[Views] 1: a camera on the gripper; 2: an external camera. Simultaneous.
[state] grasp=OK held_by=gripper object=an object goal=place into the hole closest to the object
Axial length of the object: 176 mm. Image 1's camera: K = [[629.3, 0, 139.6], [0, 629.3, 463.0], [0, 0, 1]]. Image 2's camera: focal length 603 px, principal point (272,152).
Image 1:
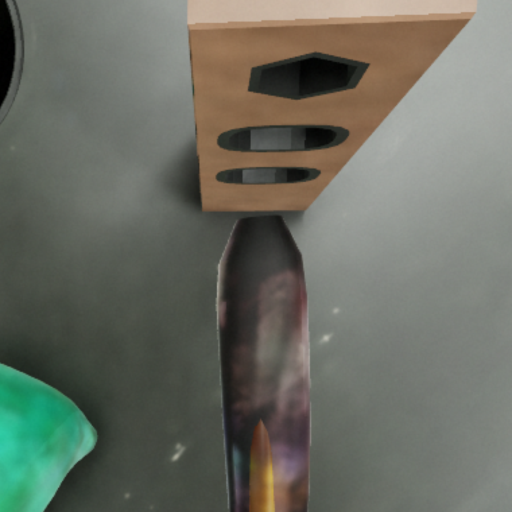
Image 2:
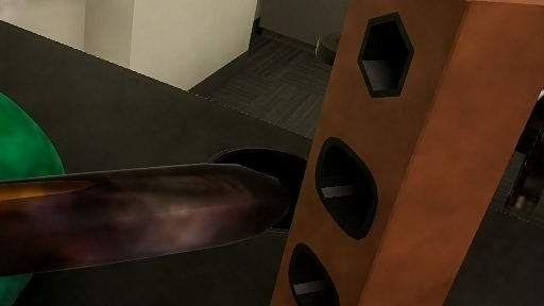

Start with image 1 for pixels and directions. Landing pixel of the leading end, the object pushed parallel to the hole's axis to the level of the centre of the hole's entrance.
(262,144)
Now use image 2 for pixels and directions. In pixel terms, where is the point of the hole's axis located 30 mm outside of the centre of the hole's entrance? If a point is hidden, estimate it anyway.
(238,198)
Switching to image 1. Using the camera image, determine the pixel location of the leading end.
(259,218)
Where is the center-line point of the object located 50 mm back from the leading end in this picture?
(259,427)
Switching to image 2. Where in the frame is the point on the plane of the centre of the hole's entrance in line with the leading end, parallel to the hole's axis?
(333,190)
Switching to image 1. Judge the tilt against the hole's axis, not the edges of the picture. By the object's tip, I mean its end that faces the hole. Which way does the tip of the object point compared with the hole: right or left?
Left
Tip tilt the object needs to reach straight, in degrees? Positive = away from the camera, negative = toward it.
-3°
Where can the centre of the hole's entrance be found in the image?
(281,139)
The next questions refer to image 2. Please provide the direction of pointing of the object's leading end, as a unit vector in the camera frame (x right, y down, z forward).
[0.86, -0.04, 0.51]
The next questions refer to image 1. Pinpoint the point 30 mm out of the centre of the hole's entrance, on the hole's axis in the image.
(274,277)
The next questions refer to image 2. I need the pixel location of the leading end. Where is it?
(279,196)
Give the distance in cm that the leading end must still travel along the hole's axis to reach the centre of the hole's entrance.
1.6 cm
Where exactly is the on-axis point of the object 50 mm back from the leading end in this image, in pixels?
(81,214)
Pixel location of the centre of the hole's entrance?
(343,187)
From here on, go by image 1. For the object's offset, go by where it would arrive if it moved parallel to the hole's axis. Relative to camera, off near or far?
Far
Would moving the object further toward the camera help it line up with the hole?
Yes
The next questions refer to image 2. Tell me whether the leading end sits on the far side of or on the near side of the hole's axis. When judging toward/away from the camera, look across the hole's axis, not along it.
far side
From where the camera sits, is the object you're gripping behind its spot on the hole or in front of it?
Behind
